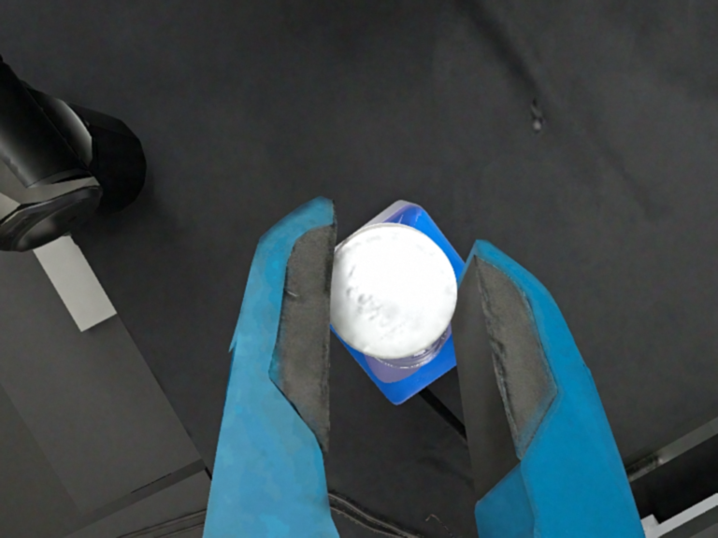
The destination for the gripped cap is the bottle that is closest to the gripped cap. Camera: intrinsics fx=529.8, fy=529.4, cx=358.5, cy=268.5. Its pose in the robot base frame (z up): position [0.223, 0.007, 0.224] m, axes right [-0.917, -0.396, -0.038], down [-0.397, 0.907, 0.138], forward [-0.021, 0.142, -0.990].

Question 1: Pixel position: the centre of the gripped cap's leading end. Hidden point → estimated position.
(387, 284)
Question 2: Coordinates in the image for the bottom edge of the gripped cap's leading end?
(387, 344)
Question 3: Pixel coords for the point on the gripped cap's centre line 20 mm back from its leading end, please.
(389, 292)
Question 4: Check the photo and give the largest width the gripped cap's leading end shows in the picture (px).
123 px
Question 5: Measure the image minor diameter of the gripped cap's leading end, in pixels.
121 px
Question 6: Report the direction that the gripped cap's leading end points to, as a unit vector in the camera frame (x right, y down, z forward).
[0.03, -0.10, 0.99]
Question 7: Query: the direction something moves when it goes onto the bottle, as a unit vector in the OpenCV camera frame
[0.04, -0.14, 0.99]
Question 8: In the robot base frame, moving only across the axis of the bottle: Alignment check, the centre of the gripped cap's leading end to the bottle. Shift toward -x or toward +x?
-x
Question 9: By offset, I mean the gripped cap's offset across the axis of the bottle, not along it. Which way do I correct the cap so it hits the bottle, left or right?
right
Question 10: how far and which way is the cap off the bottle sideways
6.0 mm left
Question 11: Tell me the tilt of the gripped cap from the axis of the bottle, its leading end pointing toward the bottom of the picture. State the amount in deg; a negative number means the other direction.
+2
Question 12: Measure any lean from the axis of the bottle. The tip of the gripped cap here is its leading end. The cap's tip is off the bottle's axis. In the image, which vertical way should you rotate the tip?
Up
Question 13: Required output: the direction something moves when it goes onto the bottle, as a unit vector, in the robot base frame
[0.00, 0.00, -1.00]
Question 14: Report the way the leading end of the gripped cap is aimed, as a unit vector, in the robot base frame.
[-0.01, 0.04, -1.00]
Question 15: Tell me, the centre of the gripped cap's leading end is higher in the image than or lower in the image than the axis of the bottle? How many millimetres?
higher, 19.9 mm
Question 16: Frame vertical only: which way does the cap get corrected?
Toward the bottom
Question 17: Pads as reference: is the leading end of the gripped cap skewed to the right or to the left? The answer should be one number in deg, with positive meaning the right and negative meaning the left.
+5
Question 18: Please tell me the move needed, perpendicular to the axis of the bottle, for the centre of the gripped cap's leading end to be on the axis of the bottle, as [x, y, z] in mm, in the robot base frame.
[-13.5, 15.9, 0.0]
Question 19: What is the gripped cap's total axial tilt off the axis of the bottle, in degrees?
2 deg
